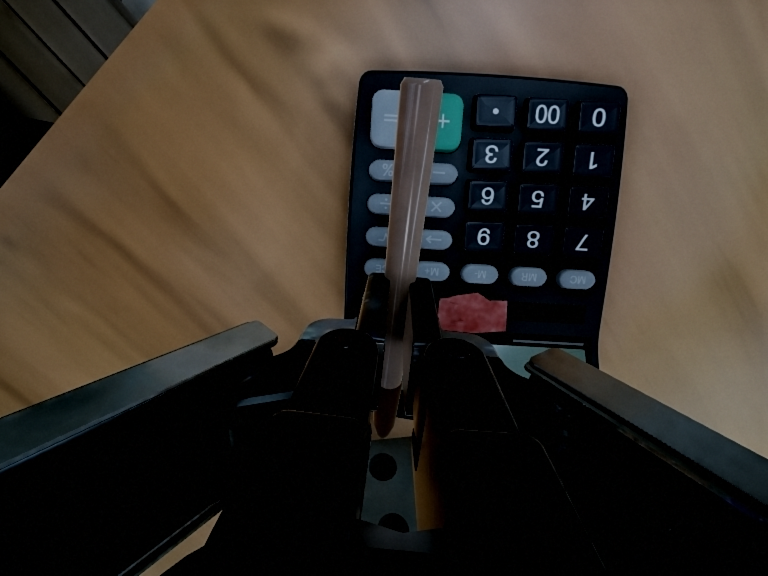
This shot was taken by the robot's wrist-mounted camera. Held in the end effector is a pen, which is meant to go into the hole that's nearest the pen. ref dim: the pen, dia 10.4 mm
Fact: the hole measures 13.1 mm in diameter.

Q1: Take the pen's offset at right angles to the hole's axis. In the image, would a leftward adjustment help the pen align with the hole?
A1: No

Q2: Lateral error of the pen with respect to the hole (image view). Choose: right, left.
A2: Left

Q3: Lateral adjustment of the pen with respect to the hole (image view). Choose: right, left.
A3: Right
